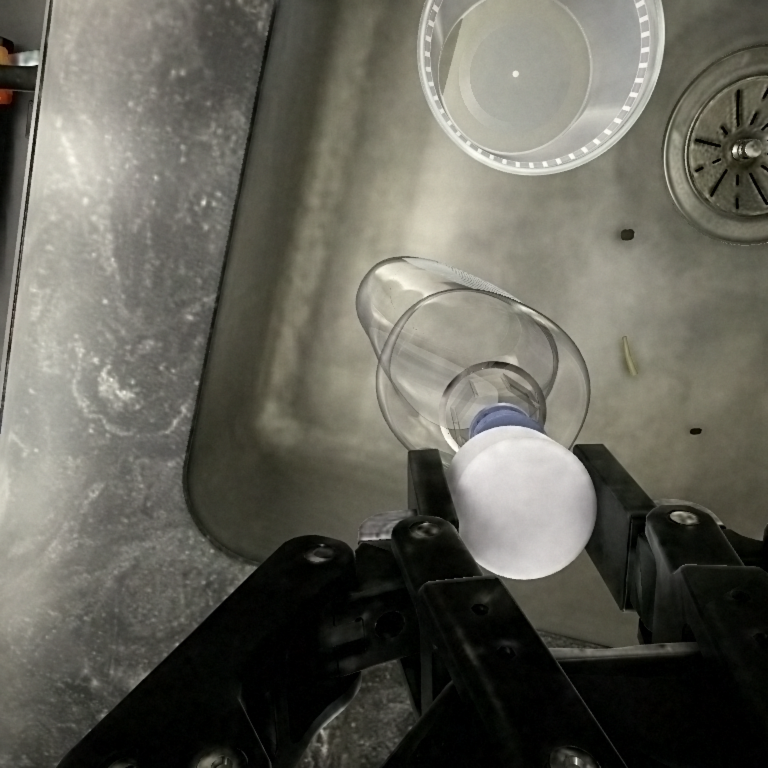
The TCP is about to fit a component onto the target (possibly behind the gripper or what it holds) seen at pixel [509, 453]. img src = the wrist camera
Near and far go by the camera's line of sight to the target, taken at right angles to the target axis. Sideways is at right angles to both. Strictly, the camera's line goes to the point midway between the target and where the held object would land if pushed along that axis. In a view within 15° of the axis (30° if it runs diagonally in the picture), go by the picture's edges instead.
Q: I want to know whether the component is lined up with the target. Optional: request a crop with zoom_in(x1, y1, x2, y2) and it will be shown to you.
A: zoom_in(390, 360, 620, 590)
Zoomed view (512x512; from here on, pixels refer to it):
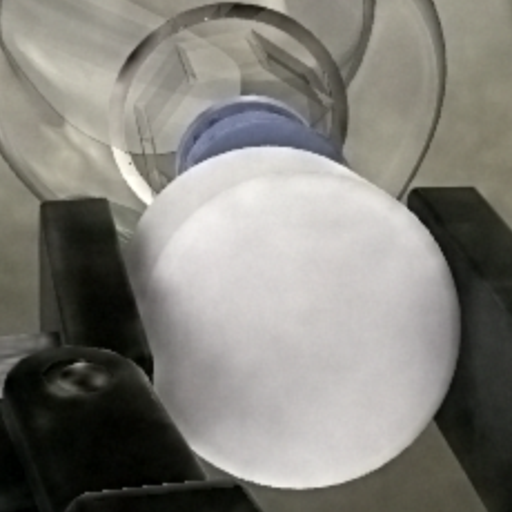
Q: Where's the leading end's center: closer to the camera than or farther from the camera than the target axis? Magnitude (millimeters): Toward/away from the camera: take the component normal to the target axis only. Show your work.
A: Leading end at [266, 293], target at [266, 207]
Gap along the axis ≈ 10.4 mm
Pushed straight on, it lands at [252, 256]
Its miss has a component of 40.6 px farther from the camera
Scale that way ≈ 8.24 px/mm
Offset = 40.6 / 8.24 = 4.9 mm
Answer: farther, 4.9 mm
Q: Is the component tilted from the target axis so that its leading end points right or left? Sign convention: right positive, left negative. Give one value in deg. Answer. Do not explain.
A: -7
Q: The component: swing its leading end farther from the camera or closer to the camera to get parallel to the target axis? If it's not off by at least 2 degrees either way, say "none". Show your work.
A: If it were straight, the component would be seen about 25° from end-on
It's seen about 17° from end-on
Its back end leans 25 - 17 = 8° closer to the camera, so its leading end points farther from the camera
Answer: closer
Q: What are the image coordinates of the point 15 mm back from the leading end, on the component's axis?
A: [297, 327]
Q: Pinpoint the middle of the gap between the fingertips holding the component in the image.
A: [264, 270]
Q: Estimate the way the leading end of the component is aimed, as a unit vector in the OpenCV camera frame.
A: [-0.03, -0.07, 1.00]
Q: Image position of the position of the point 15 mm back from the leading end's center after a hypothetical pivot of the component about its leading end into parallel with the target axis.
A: [289, 355]
